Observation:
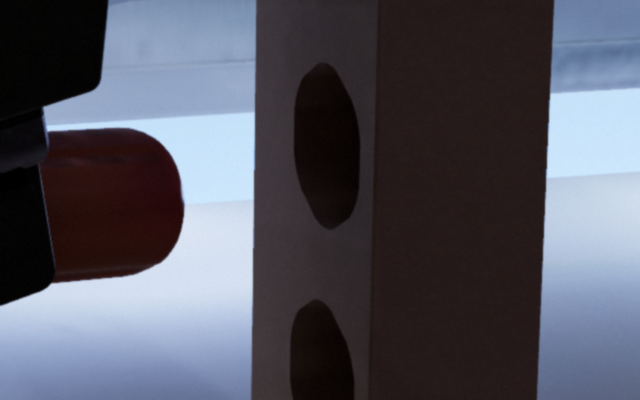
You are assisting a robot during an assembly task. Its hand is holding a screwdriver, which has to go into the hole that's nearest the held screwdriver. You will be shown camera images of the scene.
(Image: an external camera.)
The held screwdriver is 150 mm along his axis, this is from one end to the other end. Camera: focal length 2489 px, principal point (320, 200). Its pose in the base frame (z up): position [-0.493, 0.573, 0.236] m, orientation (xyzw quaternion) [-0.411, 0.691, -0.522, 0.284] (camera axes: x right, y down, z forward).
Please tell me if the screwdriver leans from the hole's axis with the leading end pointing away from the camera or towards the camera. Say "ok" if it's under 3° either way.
Away
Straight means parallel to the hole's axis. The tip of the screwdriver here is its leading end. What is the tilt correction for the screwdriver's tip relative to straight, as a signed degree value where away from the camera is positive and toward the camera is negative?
-11.5°
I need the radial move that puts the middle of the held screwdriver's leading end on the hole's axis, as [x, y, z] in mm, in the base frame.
[1.7, -0.2, 7.5]
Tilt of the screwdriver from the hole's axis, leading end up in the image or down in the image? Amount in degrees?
Down, 0.8°
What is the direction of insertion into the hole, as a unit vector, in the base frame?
[-0.11, -0.99, 0.00]
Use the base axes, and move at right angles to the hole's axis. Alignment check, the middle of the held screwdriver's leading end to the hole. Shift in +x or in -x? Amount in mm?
+x, 1.7 mm
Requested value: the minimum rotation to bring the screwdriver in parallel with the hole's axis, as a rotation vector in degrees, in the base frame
[-4, 0, -11]
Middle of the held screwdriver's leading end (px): (164, 198)
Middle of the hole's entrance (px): (325, 146)
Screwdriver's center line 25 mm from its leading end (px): (52, 207)
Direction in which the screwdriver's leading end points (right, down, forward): [0.82, -0.07, 0.57]
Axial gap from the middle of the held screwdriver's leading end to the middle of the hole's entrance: 35.2 mm
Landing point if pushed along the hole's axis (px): (327, 184)
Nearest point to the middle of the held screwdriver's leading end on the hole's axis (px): (162, 160)
